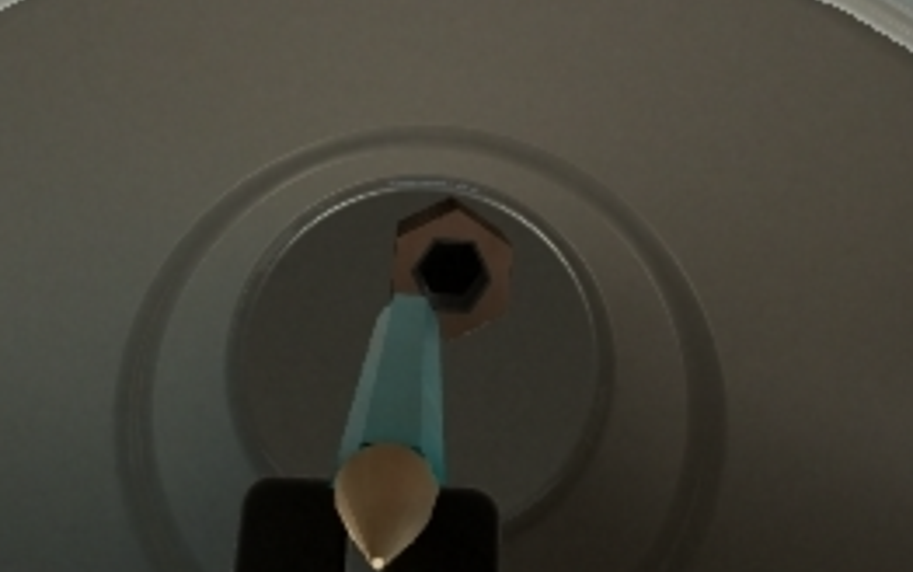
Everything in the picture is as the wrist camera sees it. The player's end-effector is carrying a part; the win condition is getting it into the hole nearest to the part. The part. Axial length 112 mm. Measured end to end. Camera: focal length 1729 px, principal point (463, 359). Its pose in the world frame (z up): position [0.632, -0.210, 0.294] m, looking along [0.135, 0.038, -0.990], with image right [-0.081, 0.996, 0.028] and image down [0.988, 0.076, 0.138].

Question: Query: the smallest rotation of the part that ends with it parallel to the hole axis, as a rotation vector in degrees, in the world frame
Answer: [0, -1, 0]
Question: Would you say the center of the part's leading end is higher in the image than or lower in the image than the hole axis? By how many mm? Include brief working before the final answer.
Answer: Leading end at (408, 321), hole at (451, 275)
Gap along the axis ≈ 26.0 mm
Pushed straight in, it lands at (408, 298)
Its miss has a component of 22.7 px toward the bottom of the picture
Scale that way ≈ 7.61 px/mm
Offset = 22.7 / 7.61 = 3.0 mm
=> 3.0 mm lower
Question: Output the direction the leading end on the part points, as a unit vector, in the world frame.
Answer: [-0.02, 0.00, -1.00]
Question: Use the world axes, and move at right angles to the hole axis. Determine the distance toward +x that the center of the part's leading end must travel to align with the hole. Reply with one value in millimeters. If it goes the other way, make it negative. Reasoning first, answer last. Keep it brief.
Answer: Move to the right ≈ 5.6 mm, along [-0.08, 1.00, 0.00]
Move toward the bottom of the picture ≈ -3.0 mm, along [1.00, 0.08, 0.00]
x: 5.6 × -0.08 + -3.0 × 1.0 = -3.4 mm
=> -3.4
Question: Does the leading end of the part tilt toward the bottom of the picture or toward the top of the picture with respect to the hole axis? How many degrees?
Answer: 1° up
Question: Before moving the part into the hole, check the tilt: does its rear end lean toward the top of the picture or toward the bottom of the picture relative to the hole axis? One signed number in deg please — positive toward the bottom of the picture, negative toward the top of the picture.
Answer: 1
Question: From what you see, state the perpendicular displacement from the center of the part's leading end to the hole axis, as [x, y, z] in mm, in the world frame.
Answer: [-3.4, 5.4, 0.0]
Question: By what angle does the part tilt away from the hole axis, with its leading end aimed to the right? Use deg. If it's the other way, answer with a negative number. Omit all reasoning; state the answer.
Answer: 0
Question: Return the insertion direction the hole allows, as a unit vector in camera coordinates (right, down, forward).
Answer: [-0.03, -0.14, 0.99]
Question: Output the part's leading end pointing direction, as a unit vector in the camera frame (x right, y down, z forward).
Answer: [-0.03, -0.16, 0.99]
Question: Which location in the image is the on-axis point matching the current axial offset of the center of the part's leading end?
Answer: (456, 296)
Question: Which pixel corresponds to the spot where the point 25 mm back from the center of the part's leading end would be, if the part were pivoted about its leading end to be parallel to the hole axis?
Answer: (406, 350)
